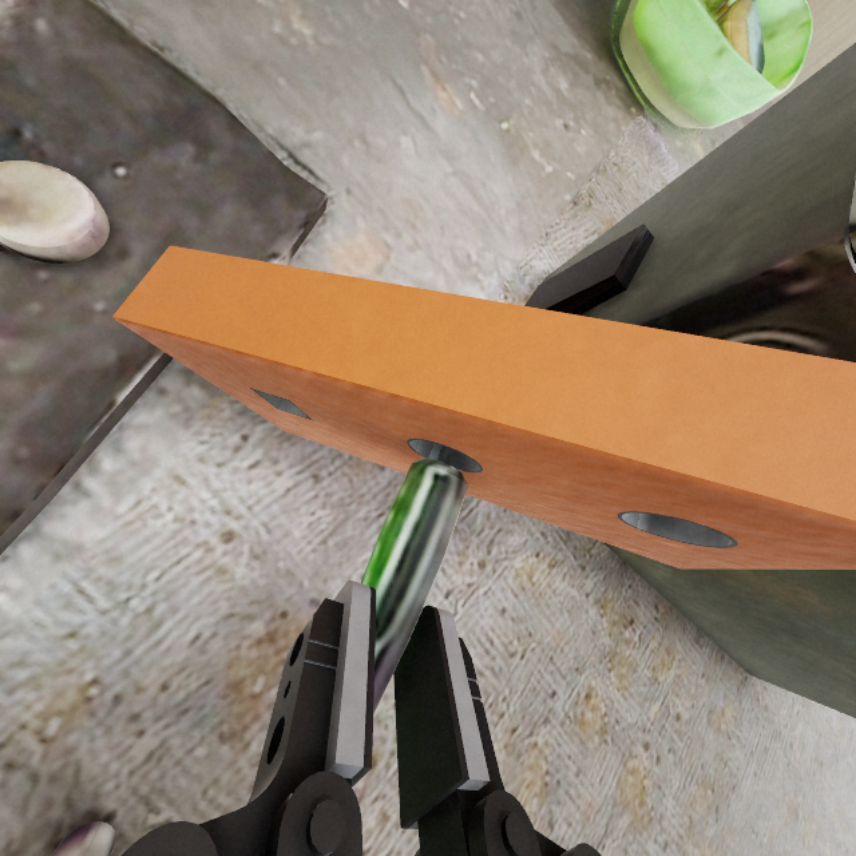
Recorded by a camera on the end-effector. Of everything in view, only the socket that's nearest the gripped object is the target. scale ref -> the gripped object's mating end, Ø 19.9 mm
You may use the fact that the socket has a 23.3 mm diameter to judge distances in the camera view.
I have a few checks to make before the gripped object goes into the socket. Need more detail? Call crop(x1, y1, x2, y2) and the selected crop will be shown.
crop(310, 400, 600, 690)
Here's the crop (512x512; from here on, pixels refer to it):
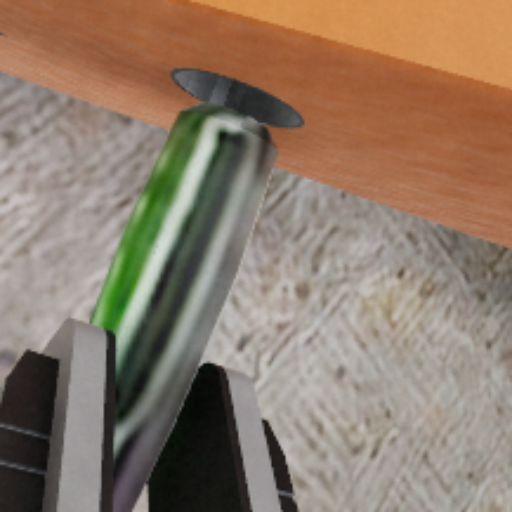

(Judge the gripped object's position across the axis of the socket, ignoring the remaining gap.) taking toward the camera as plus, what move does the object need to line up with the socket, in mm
+3.0 mm

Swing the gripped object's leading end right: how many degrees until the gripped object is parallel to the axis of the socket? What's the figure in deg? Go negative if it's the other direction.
-1.1

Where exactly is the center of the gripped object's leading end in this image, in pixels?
[233, 118]

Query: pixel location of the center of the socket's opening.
[235, 99]

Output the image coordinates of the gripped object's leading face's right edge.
[276, 136]

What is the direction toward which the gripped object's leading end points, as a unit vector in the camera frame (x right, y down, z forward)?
[0.38, -0.88, 0.29]

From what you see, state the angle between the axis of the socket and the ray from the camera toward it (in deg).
76.1 deg

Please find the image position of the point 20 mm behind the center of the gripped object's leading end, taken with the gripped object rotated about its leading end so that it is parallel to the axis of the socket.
[193, 224]

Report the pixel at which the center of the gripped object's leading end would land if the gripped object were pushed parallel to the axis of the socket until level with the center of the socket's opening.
[238, 105]

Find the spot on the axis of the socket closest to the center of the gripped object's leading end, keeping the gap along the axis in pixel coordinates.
[230, 113]

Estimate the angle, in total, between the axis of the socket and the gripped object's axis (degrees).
1.3 deg

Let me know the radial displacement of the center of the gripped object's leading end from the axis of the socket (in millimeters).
3.1 mm
